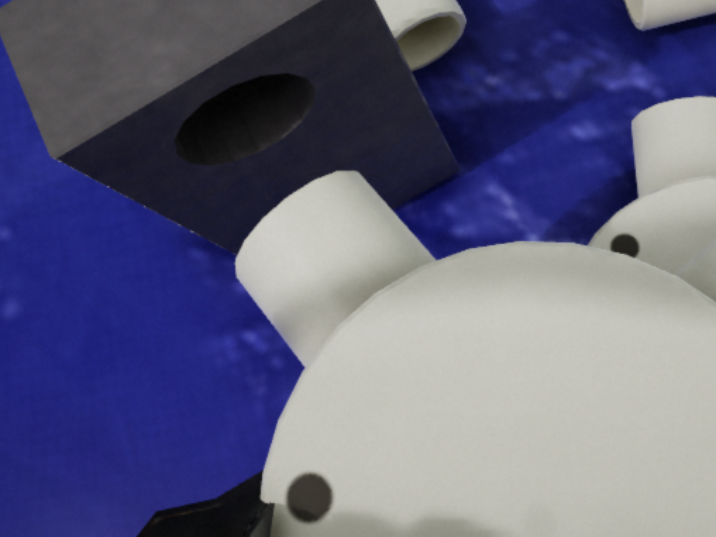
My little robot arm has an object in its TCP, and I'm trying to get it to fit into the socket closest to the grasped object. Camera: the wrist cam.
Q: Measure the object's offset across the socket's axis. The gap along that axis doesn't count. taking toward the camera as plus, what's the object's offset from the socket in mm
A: +7 mm
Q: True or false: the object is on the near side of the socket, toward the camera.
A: True
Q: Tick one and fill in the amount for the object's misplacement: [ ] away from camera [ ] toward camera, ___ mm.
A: Toward camera, 7 mm
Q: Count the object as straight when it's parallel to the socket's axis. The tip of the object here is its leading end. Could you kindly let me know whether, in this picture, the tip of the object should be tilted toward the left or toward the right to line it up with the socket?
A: The tip should be tilted toward the right.
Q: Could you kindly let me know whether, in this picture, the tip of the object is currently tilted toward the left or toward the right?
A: The tip is tilted toward the left.
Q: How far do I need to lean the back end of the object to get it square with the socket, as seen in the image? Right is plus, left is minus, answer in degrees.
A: -11.6°
